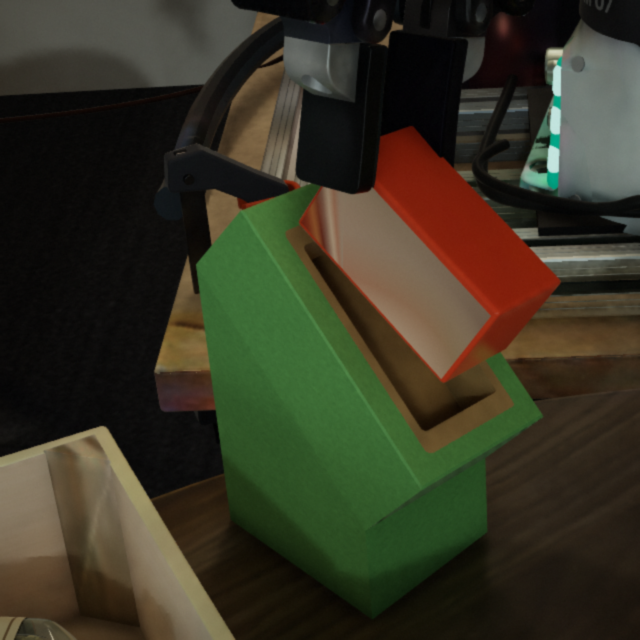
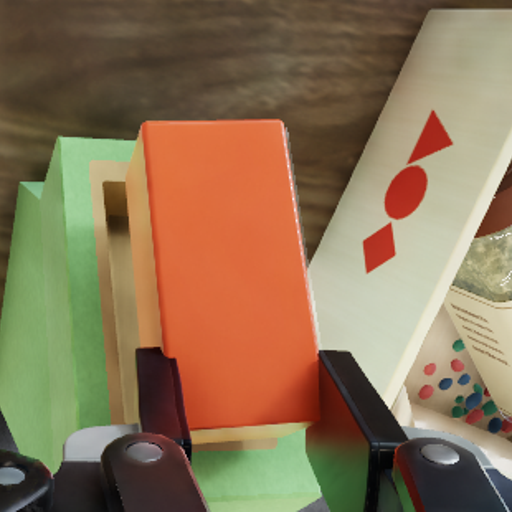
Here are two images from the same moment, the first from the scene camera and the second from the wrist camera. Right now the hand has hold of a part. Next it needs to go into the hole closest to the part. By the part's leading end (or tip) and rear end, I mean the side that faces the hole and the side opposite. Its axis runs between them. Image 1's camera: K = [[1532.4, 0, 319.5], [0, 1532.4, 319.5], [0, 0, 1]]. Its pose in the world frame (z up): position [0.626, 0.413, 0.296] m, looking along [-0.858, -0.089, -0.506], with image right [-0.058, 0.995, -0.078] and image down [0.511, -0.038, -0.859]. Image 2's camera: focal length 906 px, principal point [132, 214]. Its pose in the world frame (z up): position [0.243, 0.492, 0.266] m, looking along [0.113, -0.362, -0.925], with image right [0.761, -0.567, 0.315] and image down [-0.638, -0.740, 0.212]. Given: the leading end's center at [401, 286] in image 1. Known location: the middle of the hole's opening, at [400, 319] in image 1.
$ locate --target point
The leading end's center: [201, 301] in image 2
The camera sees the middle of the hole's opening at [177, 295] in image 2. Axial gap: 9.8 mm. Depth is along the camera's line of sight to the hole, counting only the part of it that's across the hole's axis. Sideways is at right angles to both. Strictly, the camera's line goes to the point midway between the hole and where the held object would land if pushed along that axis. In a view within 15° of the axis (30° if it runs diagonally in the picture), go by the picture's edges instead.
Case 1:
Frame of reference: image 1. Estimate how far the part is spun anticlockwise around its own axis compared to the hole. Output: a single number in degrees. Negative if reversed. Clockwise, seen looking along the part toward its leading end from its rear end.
2
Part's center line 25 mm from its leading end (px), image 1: [444, 225]
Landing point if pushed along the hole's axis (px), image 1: [383, 303]
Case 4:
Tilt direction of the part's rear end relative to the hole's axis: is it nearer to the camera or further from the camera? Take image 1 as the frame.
Further
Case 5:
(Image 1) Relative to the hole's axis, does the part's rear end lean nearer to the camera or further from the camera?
Further
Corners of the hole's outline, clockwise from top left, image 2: [102, 180], [221, 185], [261, 422], [125, 426]
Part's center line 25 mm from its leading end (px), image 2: [230, 270]
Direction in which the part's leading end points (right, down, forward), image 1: [-0.42, 0.63, 0.66]
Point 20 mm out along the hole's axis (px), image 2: [203, 254]
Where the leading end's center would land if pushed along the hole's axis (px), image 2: [189, 319]
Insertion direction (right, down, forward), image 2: [-0.23, 0.50, 0.84]
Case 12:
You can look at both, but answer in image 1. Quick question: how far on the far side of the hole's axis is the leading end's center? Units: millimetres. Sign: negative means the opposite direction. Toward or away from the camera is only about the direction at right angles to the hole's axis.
-0.6
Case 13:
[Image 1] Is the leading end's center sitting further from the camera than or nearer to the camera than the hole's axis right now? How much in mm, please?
Nearer, 0.6 mm
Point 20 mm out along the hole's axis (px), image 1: [438, 285]
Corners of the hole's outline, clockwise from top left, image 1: [302, 246], [379, 213], [496, 391], [423, 432]
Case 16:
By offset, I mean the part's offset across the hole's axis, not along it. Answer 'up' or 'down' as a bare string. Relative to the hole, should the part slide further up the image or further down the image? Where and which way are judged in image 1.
down
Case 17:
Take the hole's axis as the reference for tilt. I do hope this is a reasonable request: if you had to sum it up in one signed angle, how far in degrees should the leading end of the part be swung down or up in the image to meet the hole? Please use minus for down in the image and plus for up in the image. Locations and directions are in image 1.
+9°
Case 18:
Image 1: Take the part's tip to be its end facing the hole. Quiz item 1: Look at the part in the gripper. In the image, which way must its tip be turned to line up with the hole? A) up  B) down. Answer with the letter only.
A
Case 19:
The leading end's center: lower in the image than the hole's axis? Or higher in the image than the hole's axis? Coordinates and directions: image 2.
Lower
